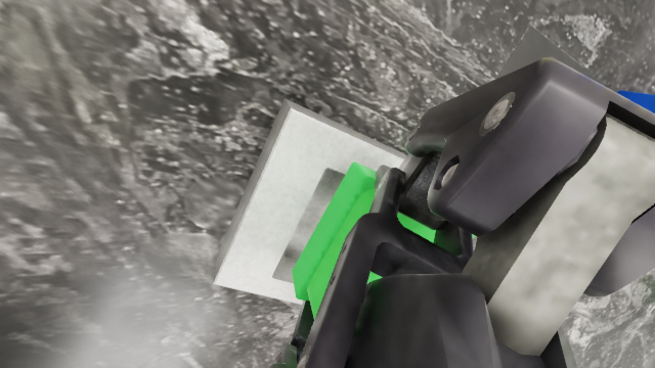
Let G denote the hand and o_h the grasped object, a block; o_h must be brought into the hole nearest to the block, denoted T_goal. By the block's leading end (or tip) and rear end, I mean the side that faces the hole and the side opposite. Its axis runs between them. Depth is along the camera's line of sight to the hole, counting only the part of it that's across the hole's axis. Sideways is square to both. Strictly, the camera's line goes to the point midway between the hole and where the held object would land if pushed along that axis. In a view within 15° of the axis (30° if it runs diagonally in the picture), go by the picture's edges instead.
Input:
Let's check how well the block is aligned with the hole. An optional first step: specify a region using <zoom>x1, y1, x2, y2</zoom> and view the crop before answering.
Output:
<zoom>210, 58, 520, 368</zoom>
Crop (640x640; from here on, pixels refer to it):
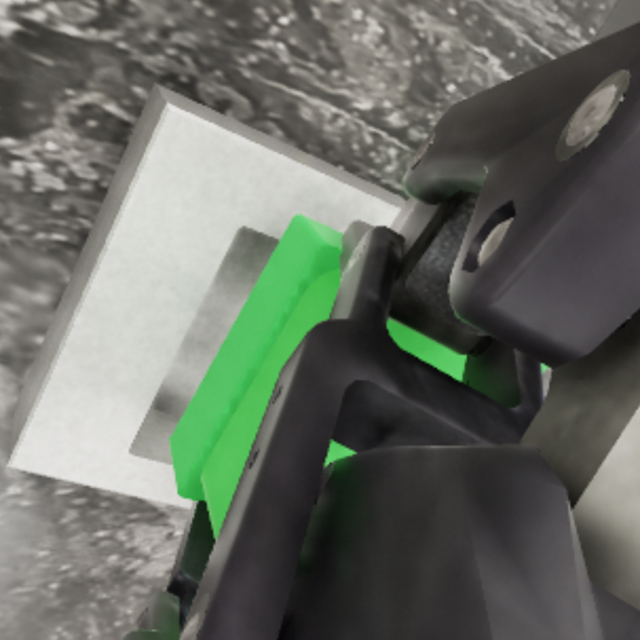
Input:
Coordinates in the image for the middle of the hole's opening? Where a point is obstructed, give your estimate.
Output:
x=242, y=365
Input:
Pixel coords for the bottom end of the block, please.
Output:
x=286, y=354
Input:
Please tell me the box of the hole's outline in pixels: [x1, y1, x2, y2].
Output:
[126, 224, 362, 483]
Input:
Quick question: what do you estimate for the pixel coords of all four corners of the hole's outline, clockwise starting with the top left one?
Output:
x=240, y=224, x=362, y=273, x=243, y=483, x=126, y=453
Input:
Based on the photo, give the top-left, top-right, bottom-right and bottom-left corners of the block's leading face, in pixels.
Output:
x=295, y=211, x=409, y=263, x=278, y=475, x=166, y=443
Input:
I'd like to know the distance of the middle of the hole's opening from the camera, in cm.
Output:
16.9 cm
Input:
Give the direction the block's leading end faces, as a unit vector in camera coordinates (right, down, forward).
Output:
[-0.21, -0.39, 0.90]
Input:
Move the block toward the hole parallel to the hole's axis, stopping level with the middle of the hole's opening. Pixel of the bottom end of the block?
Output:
x=278, y=339
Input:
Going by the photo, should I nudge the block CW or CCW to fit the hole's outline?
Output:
Nudge it 2° CCW.
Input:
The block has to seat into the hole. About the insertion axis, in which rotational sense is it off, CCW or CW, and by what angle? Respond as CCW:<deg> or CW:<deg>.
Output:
CW:2
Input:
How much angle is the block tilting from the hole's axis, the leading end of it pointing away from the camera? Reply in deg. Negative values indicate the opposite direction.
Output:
-1
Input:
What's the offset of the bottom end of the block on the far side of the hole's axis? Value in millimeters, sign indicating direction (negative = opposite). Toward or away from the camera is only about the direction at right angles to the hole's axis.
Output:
-2
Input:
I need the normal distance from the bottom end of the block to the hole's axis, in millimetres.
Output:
11
